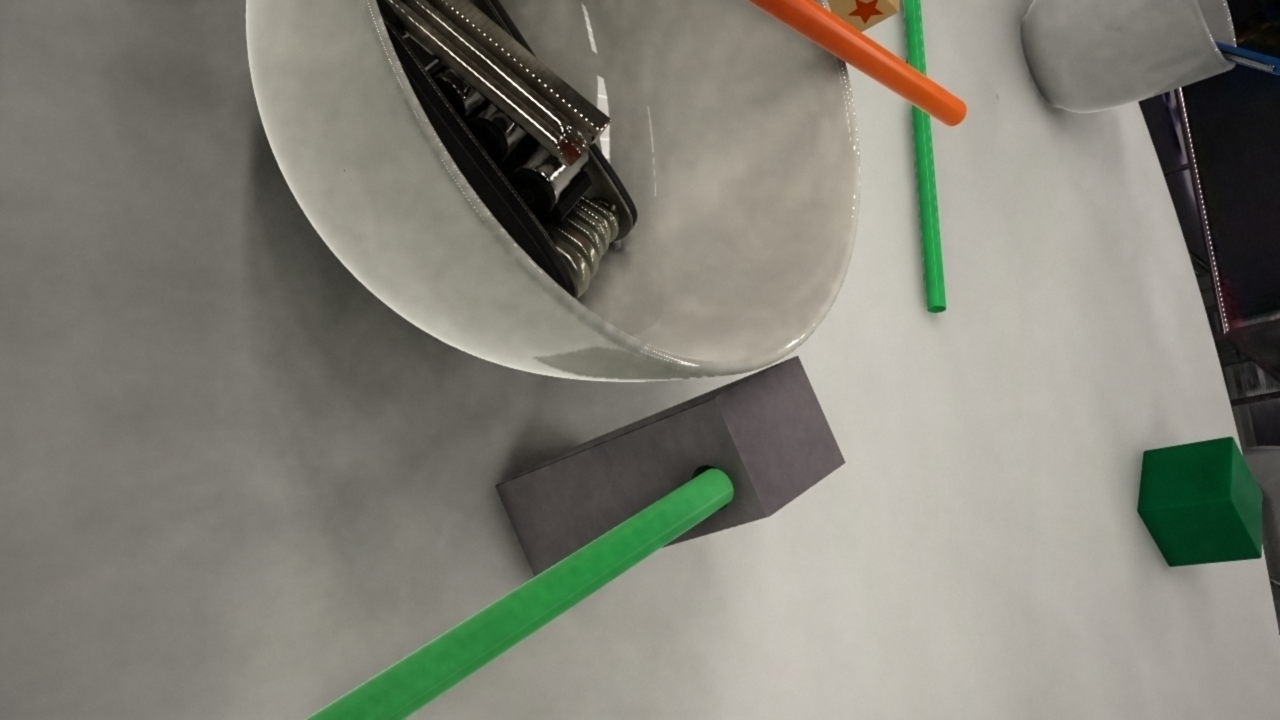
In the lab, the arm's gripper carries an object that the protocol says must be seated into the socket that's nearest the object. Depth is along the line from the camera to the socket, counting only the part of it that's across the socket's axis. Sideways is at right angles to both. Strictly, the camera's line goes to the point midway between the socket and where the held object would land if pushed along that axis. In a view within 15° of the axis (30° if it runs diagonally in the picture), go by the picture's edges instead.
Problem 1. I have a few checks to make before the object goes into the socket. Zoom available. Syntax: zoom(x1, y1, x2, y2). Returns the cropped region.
zoom(630, 430, 780, 580)
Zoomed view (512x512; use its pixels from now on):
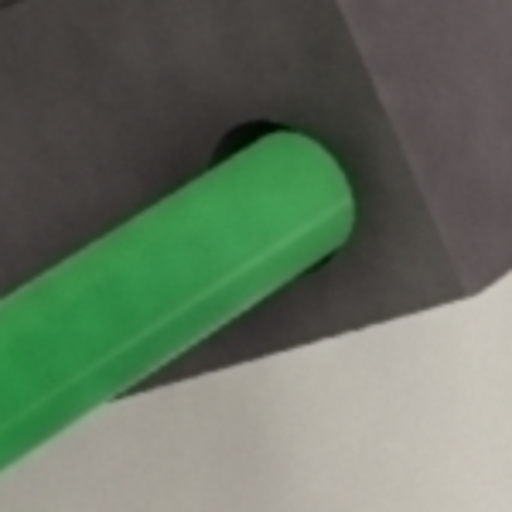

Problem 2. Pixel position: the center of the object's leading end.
(300, 192)

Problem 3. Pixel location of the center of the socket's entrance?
(275, 198)

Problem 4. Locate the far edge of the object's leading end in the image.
(262, 216)

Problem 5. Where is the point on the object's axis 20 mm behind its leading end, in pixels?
(92, 327)

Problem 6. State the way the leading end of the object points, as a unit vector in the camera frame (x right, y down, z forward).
[0.65, -0.31, 0.69]

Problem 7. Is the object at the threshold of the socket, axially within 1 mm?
Yes

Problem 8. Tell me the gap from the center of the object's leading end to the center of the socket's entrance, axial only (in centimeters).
0.06 cm

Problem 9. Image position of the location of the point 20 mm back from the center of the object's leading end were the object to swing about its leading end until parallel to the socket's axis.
(110, 310)

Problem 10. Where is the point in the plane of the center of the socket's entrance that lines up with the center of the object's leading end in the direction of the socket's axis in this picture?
(305, 189)

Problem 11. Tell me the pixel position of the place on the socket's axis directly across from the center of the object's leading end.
(270, 201)

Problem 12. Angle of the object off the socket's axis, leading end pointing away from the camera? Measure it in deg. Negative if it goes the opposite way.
-6.0

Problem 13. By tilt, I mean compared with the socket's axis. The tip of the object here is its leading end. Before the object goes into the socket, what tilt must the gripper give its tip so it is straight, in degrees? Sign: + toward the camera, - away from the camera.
-6.0°

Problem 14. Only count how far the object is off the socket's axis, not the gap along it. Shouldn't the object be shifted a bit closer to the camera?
No

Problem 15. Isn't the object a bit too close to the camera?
Yes
